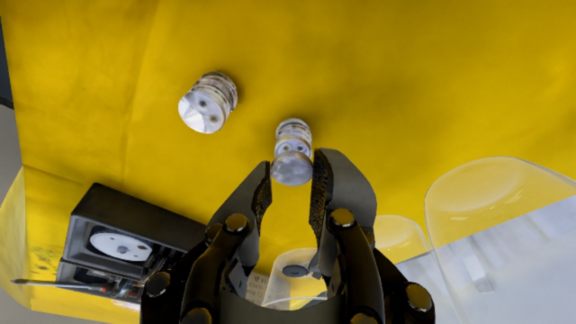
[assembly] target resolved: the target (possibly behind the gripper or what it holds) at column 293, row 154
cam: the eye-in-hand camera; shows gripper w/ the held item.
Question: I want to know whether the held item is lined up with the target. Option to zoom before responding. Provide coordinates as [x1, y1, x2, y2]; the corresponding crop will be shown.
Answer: [250, 120, 350, 220]
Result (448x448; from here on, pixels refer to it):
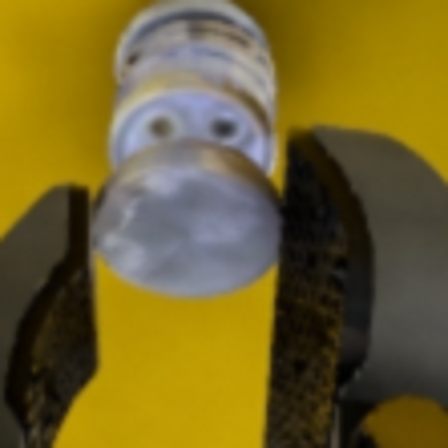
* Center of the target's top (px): [192, 156]
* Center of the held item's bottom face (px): [190, 202]
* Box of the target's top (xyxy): [107, 87, 277, 217]
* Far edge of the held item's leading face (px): [188, 260]
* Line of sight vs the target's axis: 40°
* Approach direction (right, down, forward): [0.03, -0.67, 0.74]
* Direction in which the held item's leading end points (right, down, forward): [0.05, -0.69, 0.72]
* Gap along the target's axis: 16.8 mm
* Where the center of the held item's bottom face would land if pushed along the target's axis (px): [192, 125]

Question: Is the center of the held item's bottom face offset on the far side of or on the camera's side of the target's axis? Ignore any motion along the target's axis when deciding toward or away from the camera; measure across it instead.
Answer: Camera's side

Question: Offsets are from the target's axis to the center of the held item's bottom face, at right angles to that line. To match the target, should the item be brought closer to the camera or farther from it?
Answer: Farther
